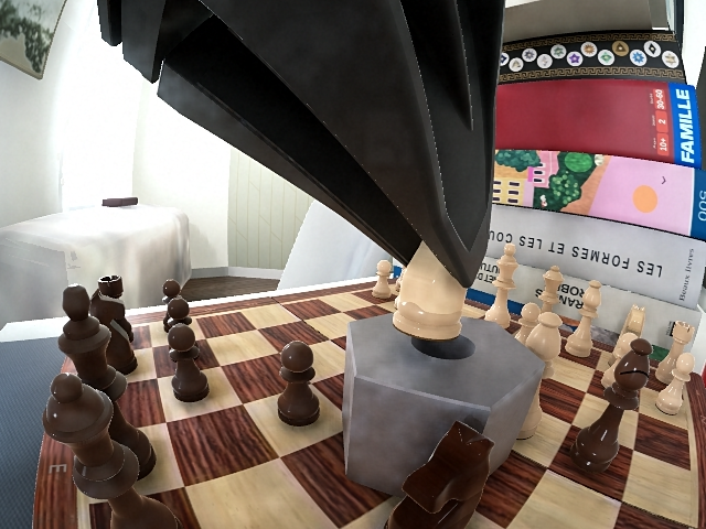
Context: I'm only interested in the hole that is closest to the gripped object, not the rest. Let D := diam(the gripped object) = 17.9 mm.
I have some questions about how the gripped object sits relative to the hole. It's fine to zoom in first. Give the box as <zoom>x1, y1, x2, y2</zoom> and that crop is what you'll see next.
<zoom>340, 230, 520, 410</zoom>
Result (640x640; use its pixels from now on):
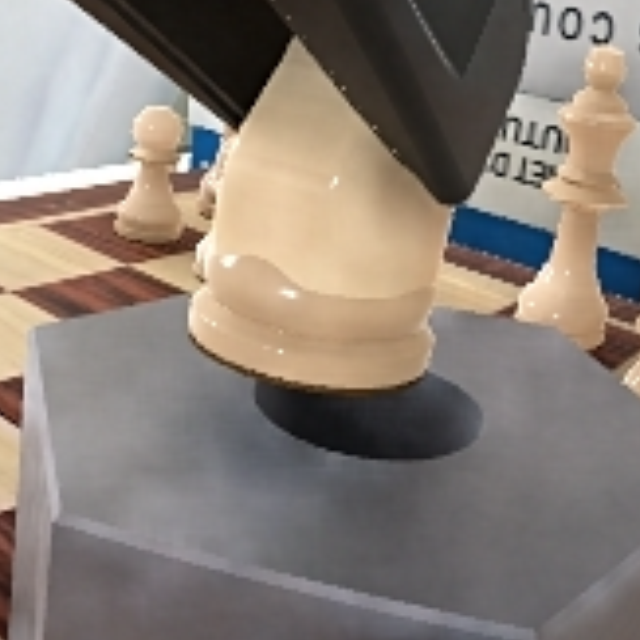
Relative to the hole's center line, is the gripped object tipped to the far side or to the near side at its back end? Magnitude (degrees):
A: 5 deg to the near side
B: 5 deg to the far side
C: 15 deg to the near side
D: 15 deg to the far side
B
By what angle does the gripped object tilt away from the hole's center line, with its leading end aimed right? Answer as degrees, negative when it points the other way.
-2
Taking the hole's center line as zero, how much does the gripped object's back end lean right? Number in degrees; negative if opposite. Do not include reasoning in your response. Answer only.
2
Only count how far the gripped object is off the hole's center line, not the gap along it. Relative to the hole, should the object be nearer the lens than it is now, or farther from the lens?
Farther
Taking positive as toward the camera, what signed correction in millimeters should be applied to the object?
-5 mm
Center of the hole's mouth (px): (369, 403)
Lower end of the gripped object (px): (307, 348)
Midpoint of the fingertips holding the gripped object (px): (388, 108)
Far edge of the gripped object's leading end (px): (316, 314)
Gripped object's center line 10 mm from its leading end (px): (332, 215)
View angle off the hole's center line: 65 deg
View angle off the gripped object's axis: 72 deg
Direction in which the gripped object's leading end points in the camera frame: [-0.12, 0.98, 0.15]
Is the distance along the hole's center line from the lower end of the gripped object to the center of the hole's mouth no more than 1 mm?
No
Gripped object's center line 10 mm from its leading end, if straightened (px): (326, 217)
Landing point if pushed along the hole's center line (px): (296, 420)
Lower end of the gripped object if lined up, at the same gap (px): (382, 334)
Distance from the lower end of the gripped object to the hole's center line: 7 mm
